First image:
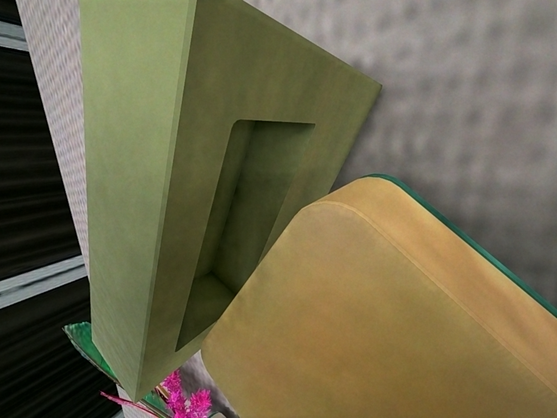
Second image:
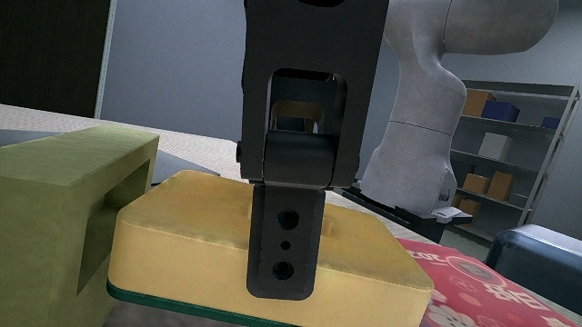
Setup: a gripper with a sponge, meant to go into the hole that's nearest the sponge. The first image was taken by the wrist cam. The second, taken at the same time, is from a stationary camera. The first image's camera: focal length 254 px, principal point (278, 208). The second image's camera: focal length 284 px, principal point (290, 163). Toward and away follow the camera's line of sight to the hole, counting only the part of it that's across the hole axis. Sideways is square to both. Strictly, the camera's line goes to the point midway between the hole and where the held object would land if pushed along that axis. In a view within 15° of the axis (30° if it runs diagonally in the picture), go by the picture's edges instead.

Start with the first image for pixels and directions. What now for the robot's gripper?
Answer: Swing the sponge's back end 8° toward the top of the picture and 8° toward the viewer, pivoting on its leading end. Move the sponge 1.1 mm toward the bottom of the picture. Then guide it straight in.

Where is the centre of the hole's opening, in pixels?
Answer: (239, 247)

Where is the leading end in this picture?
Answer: (270, 268)

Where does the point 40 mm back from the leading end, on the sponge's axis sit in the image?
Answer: (389, 400)

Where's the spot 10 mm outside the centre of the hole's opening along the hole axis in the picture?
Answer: (265, 269)

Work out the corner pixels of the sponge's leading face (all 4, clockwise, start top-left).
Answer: (304, 198), (362, 170), (256, 296), (195, 348)

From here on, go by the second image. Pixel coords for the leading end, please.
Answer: (150, 214)

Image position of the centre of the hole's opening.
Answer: (123, 209)

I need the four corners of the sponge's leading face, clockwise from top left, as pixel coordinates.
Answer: (113, 211), (181, 168), (172, 216), (101, 288)

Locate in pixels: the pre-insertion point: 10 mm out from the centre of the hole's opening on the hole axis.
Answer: (148, 212)

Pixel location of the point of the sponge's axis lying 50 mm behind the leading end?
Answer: (262, 240)

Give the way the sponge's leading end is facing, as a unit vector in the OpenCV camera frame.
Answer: [-0.97, -0.25, -0.08]

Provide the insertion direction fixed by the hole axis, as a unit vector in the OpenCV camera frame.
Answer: [-0.94, -0.20, -0.27]

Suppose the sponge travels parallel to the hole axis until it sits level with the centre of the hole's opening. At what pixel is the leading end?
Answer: (123, 210)

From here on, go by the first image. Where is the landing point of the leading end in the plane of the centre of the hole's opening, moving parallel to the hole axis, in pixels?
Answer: (242, 244)

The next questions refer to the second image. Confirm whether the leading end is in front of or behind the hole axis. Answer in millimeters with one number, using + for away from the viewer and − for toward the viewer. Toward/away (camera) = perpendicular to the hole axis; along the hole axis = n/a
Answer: 0.9
